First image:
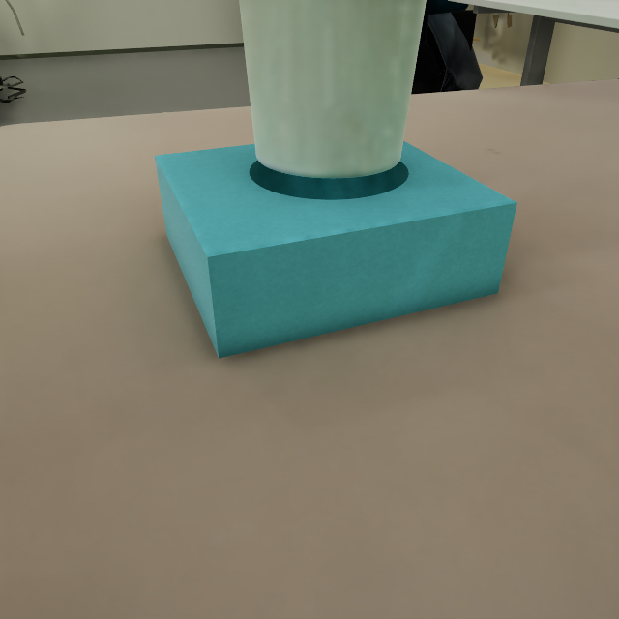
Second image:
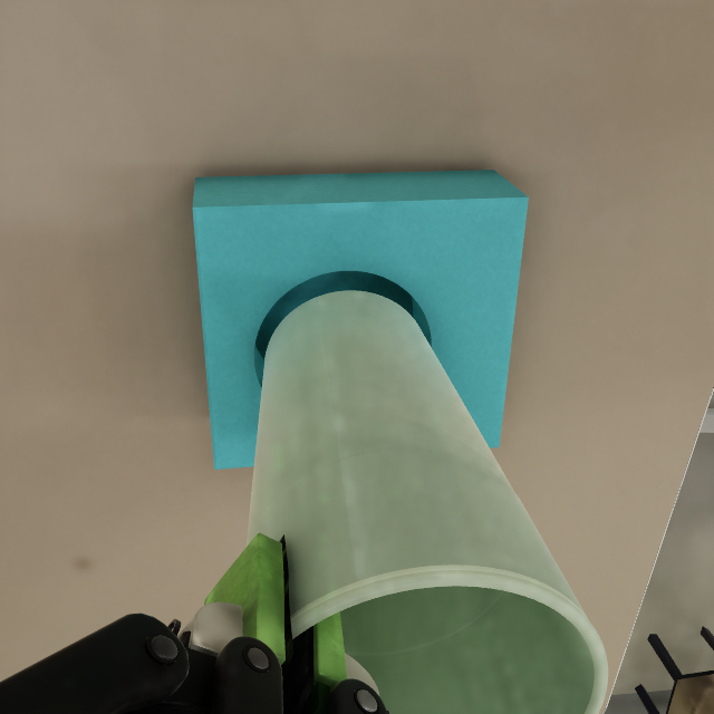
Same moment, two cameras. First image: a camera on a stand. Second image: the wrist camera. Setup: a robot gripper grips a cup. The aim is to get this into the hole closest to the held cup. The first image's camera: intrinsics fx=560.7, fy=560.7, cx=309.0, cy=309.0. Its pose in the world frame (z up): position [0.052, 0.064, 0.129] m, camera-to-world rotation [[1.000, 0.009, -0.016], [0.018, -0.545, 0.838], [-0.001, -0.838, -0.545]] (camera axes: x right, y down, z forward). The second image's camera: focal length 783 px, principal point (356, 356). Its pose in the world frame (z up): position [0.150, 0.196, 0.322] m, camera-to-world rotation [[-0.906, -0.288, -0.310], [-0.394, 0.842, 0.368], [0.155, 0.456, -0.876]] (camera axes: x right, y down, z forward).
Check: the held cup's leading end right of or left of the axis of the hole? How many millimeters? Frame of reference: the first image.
Left, 0.3 mm
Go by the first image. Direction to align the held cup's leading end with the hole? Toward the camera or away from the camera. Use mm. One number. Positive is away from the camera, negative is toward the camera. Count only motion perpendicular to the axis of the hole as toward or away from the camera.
-0.6
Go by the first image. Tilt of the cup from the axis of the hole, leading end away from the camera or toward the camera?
Toward
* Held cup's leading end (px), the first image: (328, 159)
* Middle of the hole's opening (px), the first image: (328, 169)
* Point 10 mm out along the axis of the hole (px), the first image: (329, 147)
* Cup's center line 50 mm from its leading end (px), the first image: (331, 37)
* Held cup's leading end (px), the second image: (345, 361)
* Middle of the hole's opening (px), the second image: (344, 354)
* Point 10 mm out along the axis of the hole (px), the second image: (347, 366)
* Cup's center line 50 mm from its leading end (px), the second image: (361, 435)
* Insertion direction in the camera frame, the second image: [-0.16, -0.46, 0.88]
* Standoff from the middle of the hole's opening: 4.6 mm
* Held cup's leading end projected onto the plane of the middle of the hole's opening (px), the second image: (344, 356)
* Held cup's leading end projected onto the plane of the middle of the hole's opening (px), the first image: (327, 169)
